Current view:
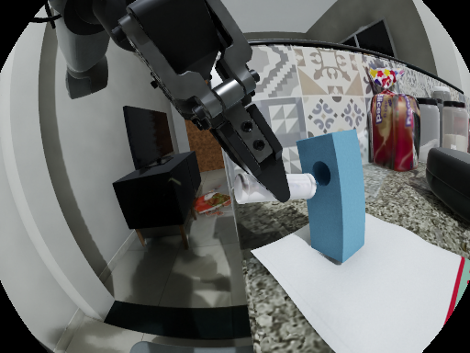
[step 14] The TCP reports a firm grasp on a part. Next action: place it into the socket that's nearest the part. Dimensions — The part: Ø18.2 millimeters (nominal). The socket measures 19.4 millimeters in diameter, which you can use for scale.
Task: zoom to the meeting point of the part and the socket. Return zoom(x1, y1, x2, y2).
zoom(210, 140, 350, 280)
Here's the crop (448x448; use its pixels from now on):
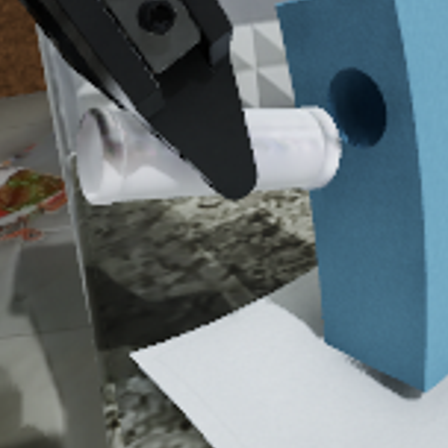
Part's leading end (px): [315, 147]
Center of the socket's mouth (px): [355, 108]
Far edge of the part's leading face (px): [291, 155]
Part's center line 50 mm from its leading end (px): [104, 155]
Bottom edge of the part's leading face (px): [320, 188]
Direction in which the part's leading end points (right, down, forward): [0.96, -0.01, 0.28]
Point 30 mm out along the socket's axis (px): [257, 142]
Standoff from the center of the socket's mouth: 13.0 mm
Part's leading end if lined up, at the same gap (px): [317, 122]
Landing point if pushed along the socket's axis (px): [353, 133]
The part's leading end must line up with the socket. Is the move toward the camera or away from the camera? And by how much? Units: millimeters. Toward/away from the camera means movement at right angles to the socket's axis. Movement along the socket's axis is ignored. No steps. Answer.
Toward, 3.5 mm
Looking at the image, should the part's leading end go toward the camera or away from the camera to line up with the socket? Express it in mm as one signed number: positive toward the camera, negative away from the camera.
3.5
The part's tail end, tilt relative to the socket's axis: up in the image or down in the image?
Up
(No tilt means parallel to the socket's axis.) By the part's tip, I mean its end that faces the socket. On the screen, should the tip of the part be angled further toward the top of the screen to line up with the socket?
Yes
